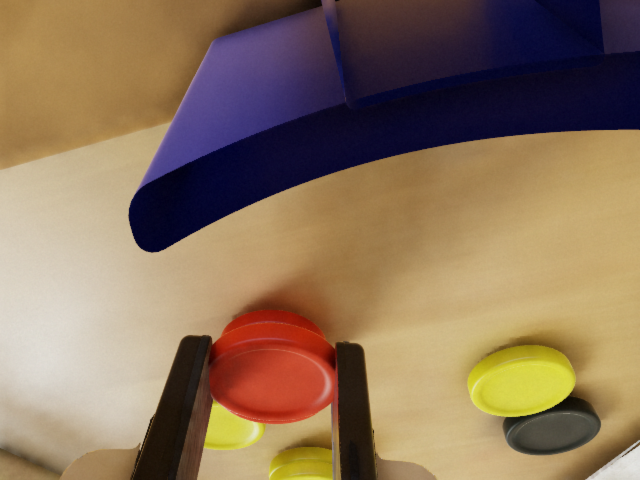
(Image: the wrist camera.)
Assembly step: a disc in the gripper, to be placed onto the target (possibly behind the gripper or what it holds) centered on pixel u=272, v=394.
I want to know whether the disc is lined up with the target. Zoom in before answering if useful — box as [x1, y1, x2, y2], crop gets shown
[130, 120, 490, 480]
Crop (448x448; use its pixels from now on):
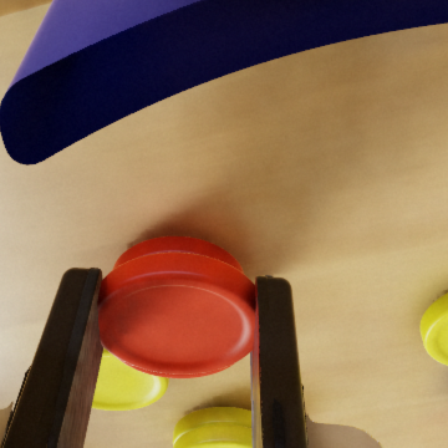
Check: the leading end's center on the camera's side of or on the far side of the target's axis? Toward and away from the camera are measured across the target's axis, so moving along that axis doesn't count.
camera's side
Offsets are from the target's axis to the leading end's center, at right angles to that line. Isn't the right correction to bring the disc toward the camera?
No
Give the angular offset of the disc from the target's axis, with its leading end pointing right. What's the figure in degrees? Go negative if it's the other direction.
0.2
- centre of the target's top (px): (177, 342)
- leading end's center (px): (179, 304)
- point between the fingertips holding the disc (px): (179, 308)
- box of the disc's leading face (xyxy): [95, 249, 262, 351]
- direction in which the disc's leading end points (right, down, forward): [0.00, -0.64, 0.77]
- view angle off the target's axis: 57.5°
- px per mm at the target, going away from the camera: 2.6
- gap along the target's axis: 4 mm
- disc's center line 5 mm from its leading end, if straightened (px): (177, 327)
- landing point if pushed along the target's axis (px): (181, 286)
